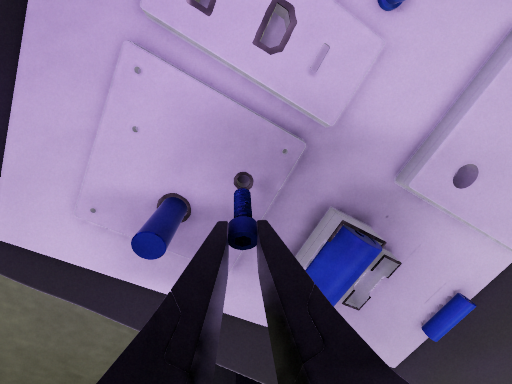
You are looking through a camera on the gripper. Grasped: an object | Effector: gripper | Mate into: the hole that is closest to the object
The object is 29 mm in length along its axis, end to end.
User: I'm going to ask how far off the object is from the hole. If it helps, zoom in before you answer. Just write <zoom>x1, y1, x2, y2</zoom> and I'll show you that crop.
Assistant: <zoom>150, 120, 280, 250</zoom>
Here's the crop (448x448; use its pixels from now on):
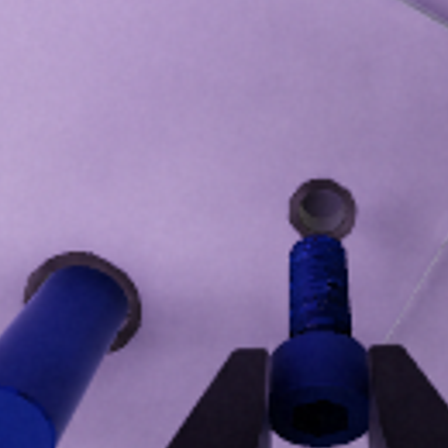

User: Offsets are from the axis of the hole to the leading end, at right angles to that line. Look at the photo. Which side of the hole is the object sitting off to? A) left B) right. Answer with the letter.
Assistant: A

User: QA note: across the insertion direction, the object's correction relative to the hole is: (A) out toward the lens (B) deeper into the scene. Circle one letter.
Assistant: B

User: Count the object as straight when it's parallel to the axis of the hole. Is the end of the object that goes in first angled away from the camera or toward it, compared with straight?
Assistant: toward

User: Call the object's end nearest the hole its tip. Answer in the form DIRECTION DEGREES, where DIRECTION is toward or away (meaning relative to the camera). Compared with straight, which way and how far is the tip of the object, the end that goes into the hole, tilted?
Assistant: toward 21.2

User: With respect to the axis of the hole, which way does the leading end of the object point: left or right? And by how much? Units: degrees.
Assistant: Right, 0.8°

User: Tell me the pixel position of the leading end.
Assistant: (317, 253)

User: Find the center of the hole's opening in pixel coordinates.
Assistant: (322, 212)

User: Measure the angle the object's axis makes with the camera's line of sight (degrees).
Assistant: 42.5°

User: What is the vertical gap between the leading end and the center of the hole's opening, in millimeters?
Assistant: 30 mm

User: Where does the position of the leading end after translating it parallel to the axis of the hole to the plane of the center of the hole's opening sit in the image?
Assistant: (316, 193)
